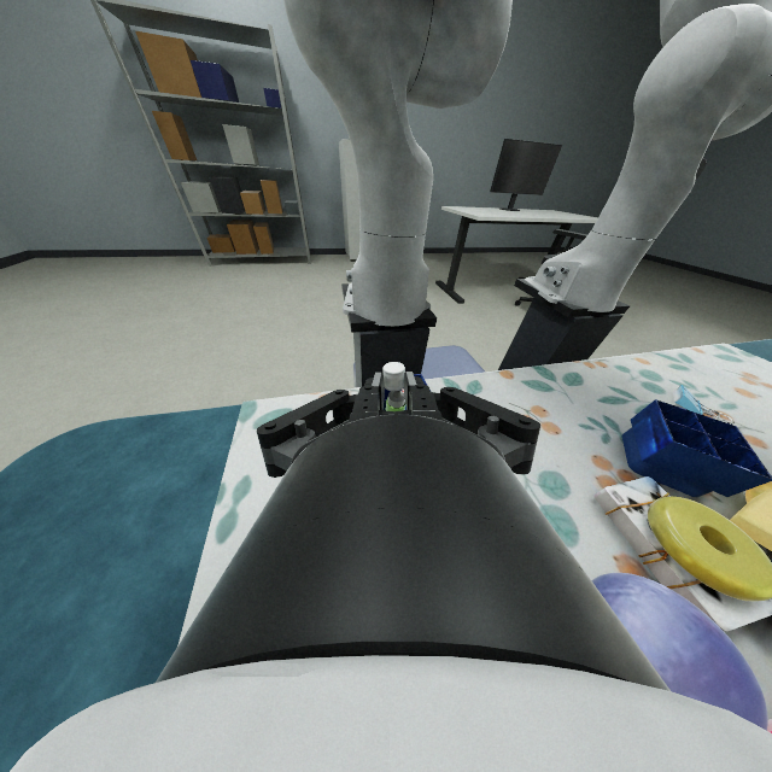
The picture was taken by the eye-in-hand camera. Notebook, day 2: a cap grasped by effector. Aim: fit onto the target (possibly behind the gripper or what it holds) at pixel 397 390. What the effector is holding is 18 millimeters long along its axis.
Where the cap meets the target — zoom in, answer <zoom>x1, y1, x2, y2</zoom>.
<zoom>340, 320, 470, 450</zoom>
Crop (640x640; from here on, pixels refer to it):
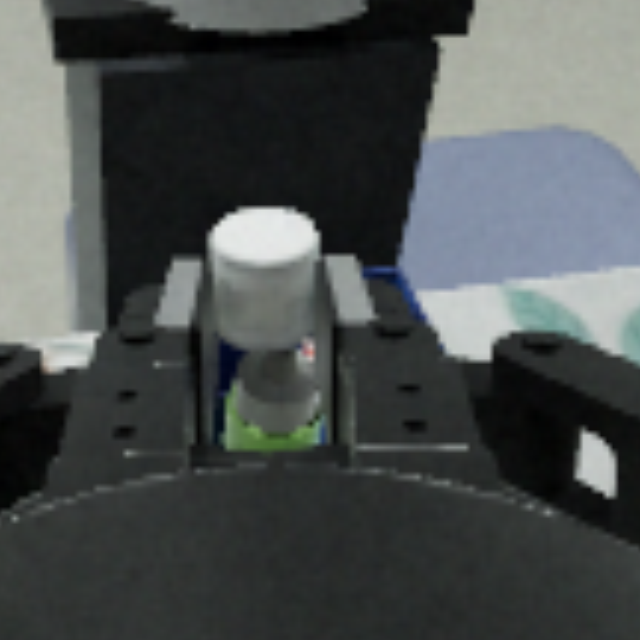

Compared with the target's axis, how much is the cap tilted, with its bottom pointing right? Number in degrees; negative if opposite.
6

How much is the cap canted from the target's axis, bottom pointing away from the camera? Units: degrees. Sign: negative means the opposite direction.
-8
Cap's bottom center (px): [265, 323]
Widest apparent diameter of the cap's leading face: 102 px
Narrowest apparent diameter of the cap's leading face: 58 px
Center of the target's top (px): [281, 349]
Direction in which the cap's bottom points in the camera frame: [0.04, 0.82, 0.57]
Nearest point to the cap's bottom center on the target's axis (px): [283, 331]
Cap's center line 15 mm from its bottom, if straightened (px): [272, 256]
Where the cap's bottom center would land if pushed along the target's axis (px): [263, 341]
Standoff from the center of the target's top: 4 mm
